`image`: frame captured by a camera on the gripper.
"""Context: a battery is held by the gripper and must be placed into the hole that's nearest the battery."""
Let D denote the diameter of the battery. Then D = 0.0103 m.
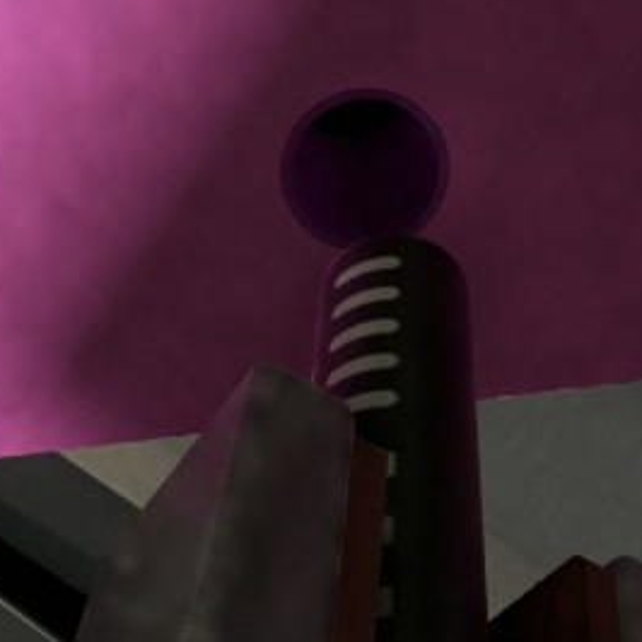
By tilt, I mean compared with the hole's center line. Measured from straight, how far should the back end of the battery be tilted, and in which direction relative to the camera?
6°, toward the camera

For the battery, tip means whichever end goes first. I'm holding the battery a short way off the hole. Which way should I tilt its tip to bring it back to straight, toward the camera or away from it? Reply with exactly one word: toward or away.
away

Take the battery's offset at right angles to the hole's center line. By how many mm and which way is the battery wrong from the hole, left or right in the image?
0.7 mm right

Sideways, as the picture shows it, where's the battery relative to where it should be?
Too far right

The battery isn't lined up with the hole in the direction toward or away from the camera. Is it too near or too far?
Too near

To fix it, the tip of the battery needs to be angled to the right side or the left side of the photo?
It needs to be angled to the left side.

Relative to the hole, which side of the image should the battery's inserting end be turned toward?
Left
